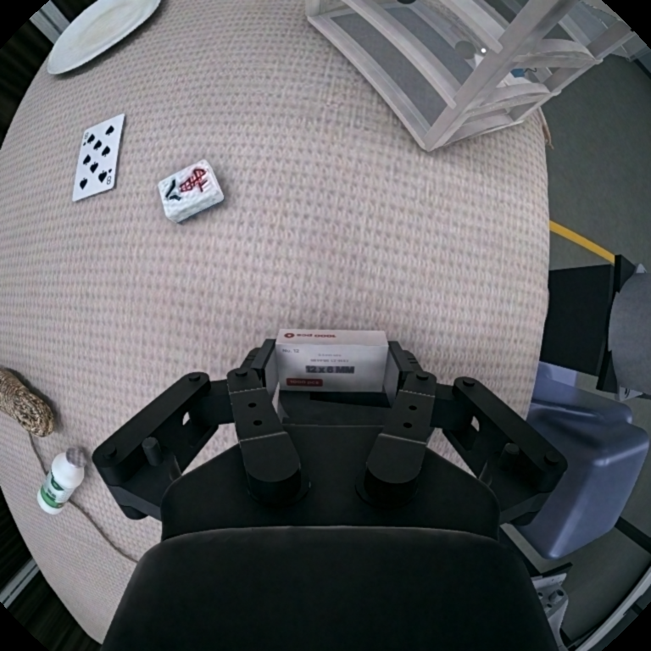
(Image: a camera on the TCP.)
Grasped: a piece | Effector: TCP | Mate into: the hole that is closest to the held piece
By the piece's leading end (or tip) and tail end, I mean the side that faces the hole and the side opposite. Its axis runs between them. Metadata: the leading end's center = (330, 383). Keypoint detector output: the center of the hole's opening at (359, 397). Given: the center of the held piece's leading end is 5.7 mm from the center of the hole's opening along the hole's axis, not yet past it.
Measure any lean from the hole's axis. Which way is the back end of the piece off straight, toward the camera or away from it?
Toward the camera, by 12°.

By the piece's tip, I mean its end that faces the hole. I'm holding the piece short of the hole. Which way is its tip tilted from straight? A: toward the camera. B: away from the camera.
B

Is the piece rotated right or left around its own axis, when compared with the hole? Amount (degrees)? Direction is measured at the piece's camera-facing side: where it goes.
Left, 1°

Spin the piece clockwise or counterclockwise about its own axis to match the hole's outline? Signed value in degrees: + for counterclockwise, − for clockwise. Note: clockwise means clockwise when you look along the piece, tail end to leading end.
1

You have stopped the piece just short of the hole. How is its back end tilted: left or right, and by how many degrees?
Left, 6°

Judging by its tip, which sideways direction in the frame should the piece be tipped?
Left
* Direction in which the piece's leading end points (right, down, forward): [-0.01, 0.88, 0.47]
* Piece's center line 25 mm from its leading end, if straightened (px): (338, 341)
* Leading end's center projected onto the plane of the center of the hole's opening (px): (329, 391)
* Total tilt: 13°
